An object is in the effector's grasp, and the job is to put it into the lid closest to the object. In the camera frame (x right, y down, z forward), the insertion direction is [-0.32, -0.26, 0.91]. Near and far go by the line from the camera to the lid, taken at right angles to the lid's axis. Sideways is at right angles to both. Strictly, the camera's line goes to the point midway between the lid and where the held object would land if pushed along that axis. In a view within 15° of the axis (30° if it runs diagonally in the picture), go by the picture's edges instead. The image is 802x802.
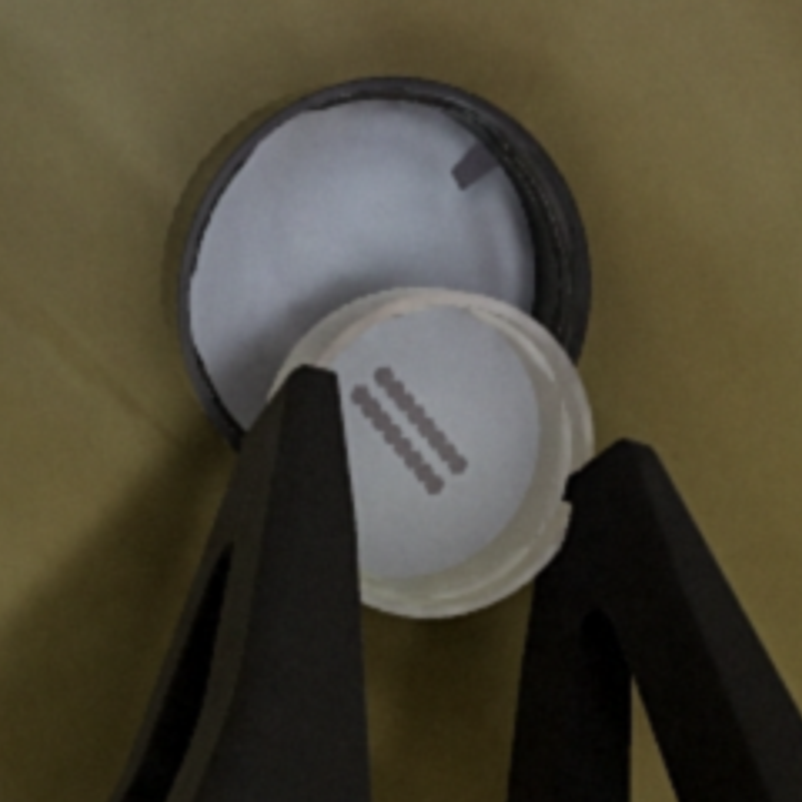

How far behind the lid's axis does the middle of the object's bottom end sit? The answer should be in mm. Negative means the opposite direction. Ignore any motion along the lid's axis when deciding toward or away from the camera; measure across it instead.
7
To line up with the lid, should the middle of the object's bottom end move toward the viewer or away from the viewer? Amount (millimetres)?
toward, 7 mm
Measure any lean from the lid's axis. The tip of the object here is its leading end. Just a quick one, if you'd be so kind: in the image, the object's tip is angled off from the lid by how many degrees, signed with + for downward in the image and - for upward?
+4°
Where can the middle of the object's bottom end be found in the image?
(407, 439)
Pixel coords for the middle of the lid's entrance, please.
(395, 303)
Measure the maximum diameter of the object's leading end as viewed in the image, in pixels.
303 px
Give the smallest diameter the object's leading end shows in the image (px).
283 px
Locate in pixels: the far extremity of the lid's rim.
(550, 402)
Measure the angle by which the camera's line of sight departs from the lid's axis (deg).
20°
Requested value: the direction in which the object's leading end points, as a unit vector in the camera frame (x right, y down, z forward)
[-0.32, -0.18, 0.93]
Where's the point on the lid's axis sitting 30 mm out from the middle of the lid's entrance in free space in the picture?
(516, 357)
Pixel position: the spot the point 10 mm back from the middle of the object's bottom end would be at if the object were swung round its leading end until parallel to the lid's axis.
(441, 465)
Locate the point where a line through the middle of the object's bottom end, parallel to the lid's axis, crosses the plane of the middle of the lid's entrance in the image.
(396, 431)
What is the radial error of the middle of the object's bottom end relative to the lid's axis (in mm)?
13 mm
